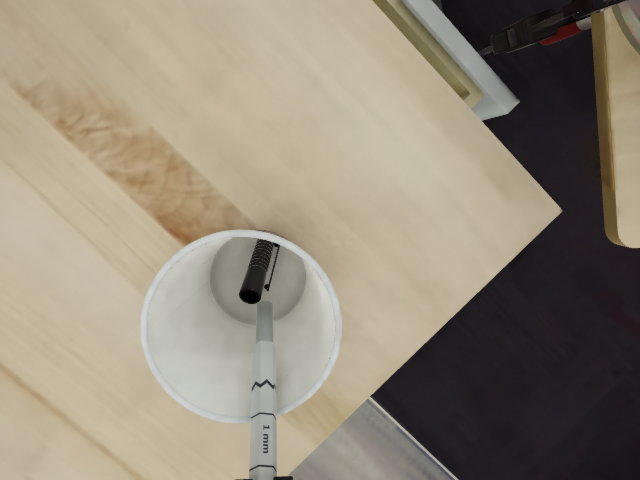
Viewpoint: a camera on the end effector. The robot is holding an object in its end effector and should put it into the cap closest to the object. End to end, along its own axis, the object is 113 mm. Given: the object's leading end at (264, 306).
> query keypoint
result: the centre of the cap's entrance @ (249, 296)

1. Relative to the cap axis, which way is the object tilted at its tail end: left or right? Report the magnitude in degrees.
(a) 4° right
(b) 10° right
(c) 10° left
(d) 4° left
b
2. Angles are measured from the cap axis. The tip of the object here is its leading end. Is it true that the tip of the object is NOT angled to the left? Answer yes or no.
no
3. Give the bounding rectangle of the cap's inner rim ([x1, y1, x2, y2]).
[240, 290, 259, 303]
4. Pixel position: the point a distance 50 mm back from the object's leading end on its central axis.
(263, 389)
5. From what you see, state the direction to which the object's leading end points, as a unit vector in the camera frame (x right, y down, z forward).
[-0.08, -0.65, 0.76]
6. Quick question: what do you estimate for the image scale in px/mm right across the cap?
1.8
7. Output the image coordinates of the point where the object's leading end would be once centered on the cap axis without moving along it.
(247, 305)
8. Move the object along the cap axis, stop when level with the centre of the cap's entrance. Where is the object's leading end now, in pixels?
(267, 297)
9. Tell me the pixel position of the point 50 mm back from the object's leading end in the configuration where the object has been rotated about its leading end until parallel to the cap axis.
(244, 388)
